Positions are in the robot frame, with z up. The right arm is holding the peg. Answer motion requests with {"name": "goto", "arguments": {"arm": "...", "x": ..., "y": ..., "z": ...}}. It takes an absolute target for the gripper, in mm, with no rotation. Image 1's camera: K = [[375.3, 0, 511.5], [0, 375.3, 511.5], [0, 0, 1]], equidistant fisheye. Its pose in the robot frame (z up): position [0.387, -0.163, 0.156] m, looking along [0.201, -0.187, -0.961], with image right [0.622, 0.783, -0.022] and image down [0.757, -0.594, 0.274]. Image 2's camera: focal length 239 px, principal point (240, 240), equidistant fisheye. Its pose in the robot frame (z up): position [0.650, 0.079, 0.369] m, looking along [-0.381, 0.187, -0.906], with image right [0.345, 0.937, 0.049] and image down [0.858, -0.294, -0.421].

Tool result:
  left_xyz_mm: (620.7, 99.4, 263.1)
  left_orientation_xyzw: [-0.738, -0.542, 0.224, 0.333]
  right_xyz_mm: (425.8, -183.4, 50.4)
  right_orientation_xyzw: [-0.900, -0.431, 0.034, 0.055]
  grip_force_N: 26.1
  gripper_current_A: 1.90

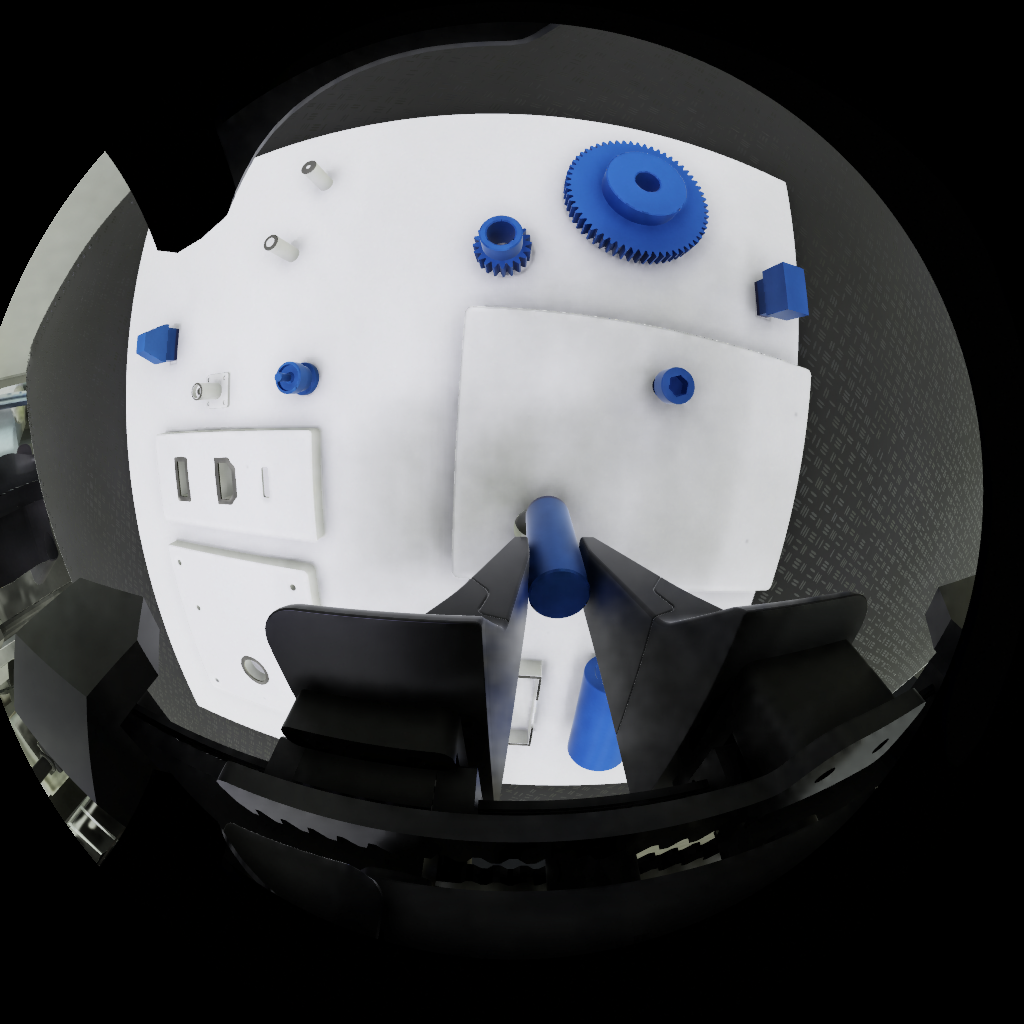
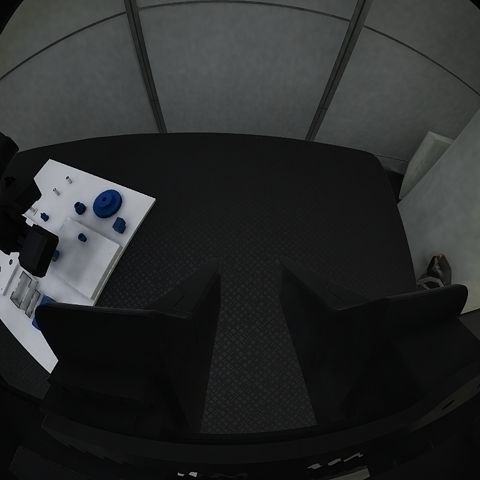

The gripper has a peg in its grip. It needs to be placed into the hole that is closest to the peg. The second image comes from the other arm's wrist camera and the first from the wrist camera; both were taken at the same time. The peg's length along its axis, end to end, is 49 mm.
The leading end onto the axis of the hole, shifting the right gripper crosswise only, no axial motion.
{"name": "goto", "arguments": {"arm": "right", "x": 428.4, "y": -190.6, "z": 50.4}}
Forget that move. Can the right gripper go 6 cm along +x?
{"name": "goto", "arguments": {"arm": "right", "x": 485.8, "y": -183.4, "z": 50.4}}
